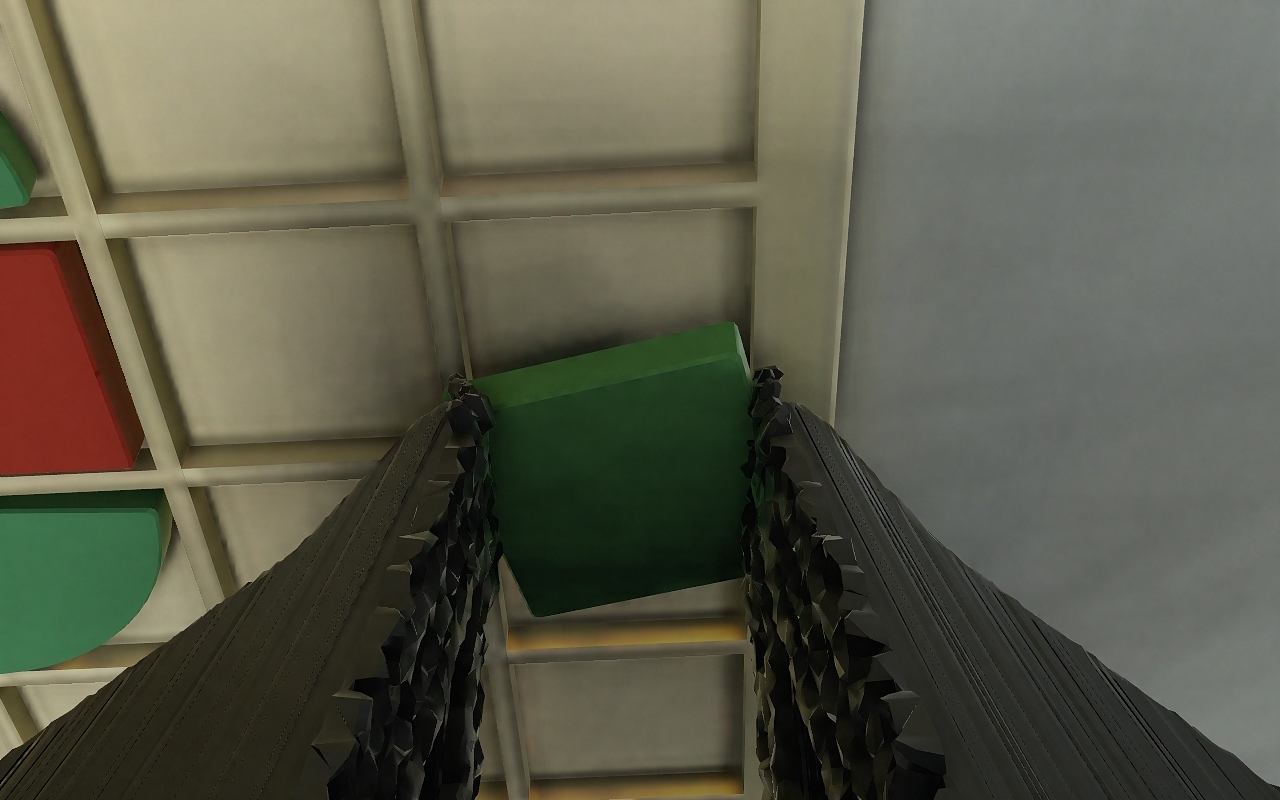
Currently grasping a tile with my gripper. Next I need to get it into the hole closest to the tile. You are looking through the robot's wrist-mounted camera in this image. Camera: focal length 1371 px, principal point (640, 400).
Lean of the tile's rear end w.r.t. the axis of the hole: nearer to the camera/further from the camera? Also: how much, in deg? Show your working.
Leading end at (627, 461)
10 mm back along its center line: (628, 540)
If it were straight, that would be at (628, 540)
The difference has a component of 0.5 px nearer to the camera
At about 8.34 px/mm, that's 0.5 / 8.34 = 0.1 mm
Its rear end leans asin(0.1 / 10) = 1° that way, so its leading end points further from the camera
Answer: 1 degree nearer
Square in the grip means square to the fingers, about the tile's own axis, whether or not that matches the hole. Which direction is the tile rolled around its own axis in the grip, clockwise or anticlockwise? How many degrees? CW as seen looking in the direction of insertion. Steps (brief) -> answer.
Across its leading end, its midline runs from (491, 490) to (767, 431)
Square in the fingers, that would run from (483, 461) to (770, 461)
So it's rolled about 16° anticlockwise
Answer: 16 degrees anticlockwise
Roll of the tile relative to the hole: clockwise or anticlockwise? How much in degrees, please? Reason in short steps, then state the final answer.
Across its leading end, its midline runs from (491, 490) to (767, 431)
Matched to the hole, that would run from (483, 467) to (770, 455)
So it's rolled about 13° anticlockwise
Answer: 13 degrees anticlockwise
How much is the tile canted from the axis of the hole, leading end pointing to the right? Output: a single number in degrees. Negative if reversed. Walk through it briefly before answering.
Leading end at (627, 461)
10 mm back along its center line: (628, 540)
If it were straight, that would be at (628, 540)
The difference has a component of 0.0 px to the right
At about 11.81 px/mm, that's 0.0 / 11.81 = 0.0 mm
Its rear end leans asin(0.0 / 10) = 0° that way
Answer: 0
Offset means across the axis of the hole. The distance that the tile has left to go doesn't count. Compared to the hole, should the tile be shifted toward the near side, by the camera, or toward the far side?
Toward the near side, 6.2 mm.
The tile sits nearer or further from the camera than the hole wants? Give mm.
Further, 6.2 mm.
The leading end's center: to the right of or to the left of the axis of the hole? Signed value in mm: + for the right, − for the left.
+1.7
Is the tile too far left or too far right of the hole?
right
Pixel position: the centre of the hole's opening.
(607, 339)
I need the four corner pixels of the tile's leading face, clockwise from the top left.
(441, 384), (735, 317), (795, 531), (534, 584)
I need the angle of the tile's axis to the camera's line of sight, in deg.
42
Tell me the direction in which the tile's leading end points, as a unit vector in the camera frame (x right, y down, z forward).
[-0.02, -0.63, 0.78]
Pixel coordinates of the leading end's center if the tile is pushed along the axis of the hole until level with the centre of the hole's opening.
(626, 390)
